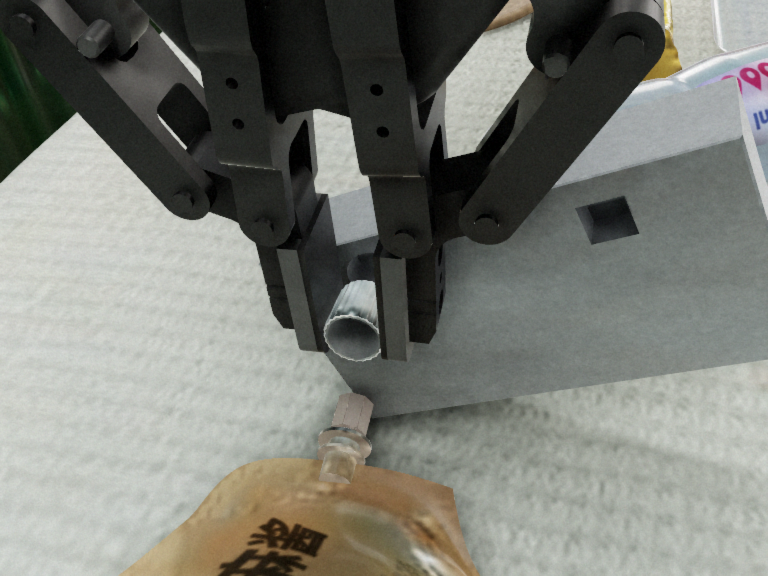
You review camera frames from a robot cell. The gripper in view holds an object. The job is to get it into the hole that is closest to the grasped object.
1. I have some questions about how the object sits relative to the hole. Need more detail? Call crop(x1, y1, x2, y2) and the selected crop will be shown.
crop(300, 200, 460, 360)
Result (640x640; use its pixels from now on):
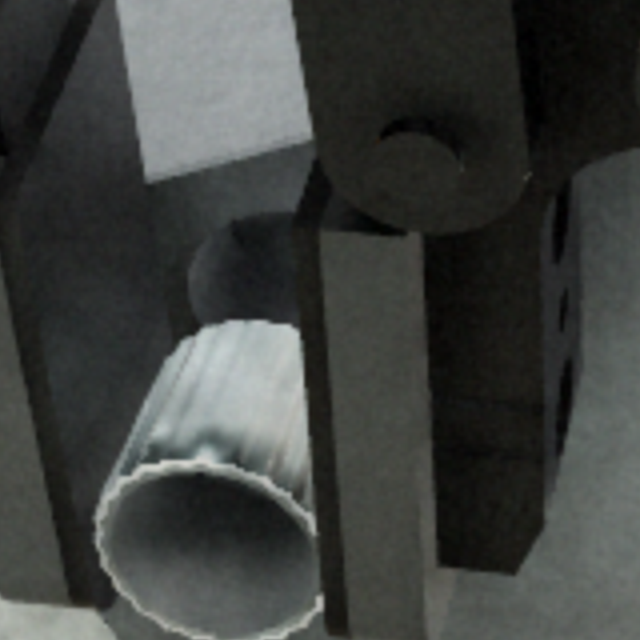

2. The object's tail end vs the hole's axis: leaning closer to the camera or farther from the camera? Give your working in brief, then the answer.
Leading end at [270, 403]
10 mm back along its center line: [234, 497]
If it were straight, that would be at [232, 508]
The difference has a component of 10.2 px closer to the camera
At about 10.23 px/mm, that's 10.2 / 10.23 = 1.0 mm
Its tail end leans asin(1.0 / 10) = 6° that way, so its leading end points farther from the camera
Final answer: closer
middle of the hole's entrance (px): [306, 305]
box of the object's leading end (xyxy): [160, 311, 381, 491]
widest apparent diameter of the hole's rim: 245 px
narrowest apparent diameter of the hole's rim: 173 px
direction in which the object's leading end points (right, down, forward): [0.22, -0.60, 0.77]
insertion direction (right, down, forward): [0.23, -0.67, 0.70]

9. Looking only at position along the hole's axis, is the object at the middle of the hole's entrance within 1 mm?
no
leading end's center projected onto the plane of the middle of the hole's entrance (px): [304, 306]
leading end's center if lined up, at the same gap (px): [272, 402]
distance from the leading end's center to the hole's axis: 0.2 mm
